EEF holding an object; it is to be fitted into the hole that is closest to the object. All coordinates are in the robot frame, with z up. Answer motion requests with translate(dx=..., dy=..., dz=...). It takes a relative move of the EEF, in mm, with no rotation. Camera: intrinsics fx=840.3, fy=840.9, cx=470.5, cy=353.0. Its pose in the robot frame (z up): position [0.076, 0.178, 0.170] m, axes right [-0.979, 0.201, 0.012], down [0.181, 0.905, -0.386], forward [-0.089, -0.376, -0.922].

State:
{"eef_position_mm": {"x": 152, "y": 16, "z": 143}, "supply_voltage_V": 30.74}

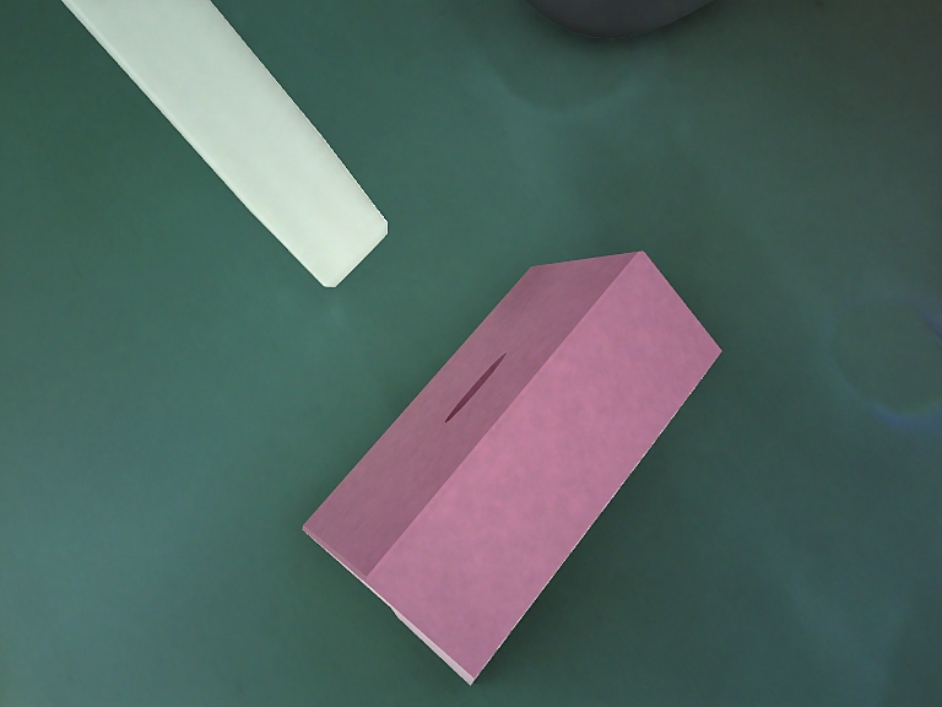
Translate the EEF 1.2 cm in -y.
translate(dx=0, dy=-12, dz=0)
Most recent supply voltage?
30.74 V
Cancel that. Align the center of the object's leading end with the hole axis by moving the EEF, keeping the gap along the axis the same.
translate(dx=1, dy=0, dz=-1)
